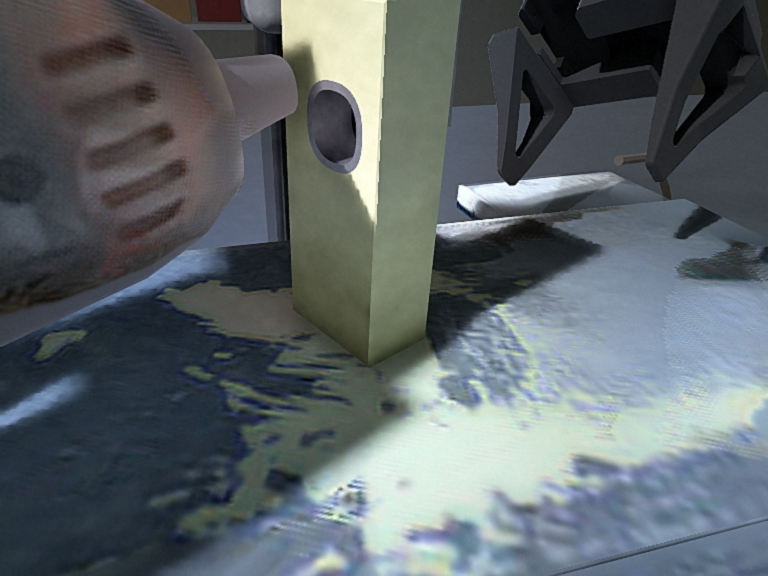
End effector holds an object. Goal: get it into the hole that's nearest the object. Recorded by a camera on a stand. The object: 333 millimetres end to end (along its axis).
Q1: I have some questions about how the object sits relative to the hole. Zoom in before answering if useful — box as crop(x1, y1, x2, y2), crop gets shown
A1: crop(0, 0, 430, 430)
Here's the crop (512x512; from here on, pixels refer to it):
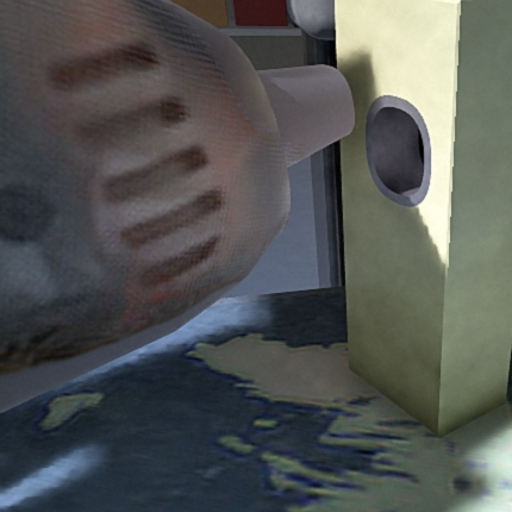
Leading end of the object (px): (332, 100)
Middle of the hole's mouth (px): (396, 152)
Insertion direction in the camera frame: [0.74, -0.32, 0.59]
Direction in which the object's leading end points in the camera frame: [0.68, -0.45, 0.58]
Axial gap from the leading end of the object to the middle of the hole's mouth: 11.0 mm
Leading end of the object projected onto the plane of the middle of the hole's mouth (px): (370, 96)
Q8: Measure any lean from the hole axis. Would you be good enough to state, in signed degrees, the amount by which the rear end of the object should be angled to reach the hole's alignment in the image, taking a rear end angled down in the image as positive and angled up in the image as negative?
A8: -8°
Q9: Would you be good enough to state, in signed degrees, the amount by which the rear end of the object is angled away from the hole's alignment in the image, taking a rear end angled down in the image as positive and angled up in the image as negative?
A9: +8°
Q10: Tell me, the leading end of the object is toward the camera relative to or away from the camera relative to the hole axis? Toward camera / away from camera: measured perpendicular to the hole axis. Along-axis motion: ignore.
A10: Away
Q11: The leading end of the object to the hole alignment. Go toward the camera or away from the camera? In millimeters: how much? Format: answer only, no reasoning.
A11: Toward, 7.1 mm
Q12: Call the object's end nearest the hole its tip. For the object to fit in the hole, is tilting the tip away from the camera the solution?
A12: No
